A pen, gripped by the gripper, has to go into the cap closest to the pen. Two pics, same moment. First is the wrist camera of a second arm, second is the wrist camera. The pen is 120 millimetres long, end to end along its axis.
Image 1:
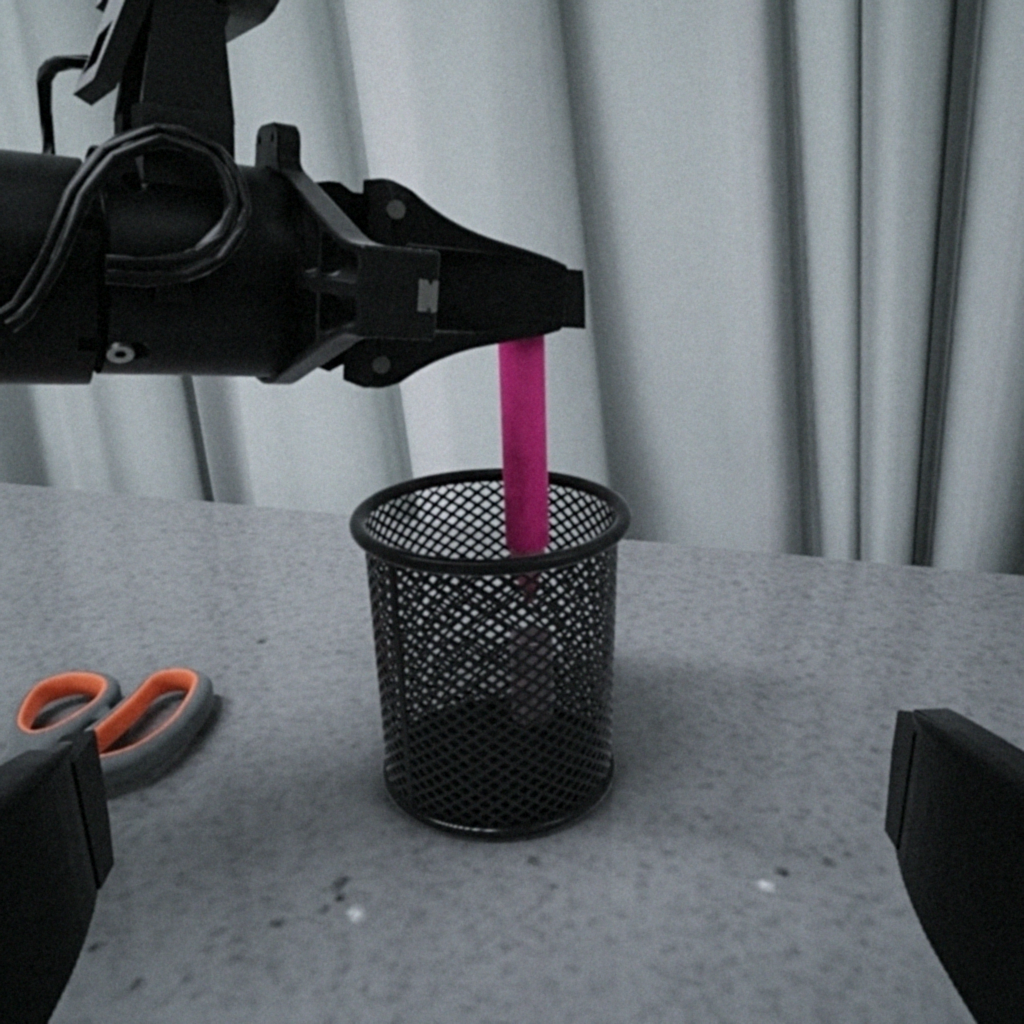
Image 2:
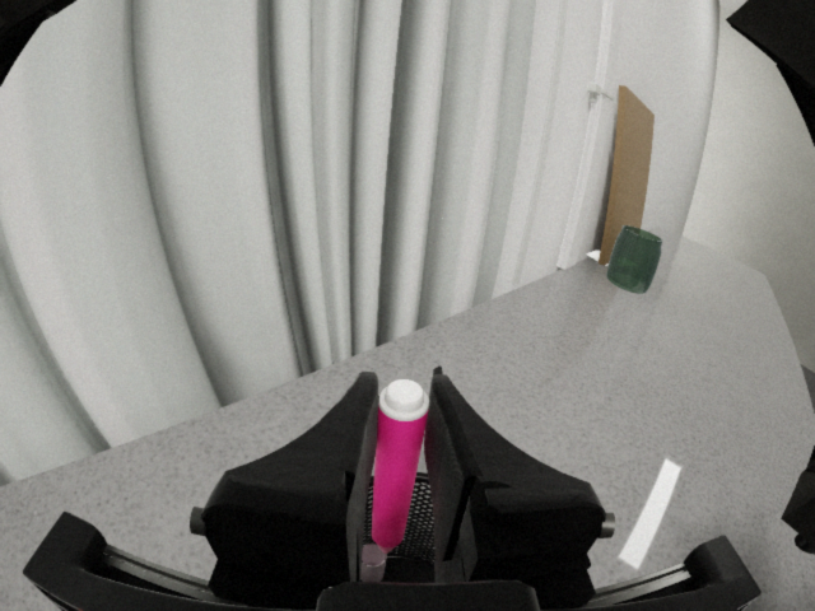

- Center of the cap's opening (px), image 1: [531, 635]
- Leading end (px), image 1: [529, 601]
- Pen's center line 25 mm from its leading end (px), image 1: [527, 537]
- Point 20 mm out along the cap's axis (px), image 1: [530, 586]
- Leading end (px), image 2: [385, 551]
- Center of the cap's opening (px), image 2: [372, 554]
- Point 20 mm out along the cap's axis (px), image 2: [373, 541]
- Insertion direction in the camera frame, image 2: [-0.10, 0.87, 0.48]
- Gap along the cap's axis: 17.6 mm
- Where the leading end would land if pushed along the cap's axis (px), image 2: [383, 562]
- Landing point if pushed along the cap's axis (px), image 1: [529, 645]
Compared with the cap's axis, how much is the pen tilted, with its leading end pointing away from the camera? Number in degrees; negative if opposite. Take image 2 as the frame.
0
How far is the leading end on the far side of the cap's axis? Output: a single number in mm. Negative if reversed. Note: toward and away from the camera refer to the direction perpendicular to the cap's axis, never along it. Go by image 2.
-4.1
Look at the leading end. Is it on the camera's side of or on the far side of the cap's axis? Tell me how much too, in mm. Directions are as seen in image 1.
7.9 mm to the camera's side
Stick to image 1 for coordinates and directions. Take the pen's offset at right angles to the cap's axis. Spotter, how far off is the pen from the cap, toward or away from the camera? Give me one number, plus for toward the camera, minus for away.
+7.9 mm
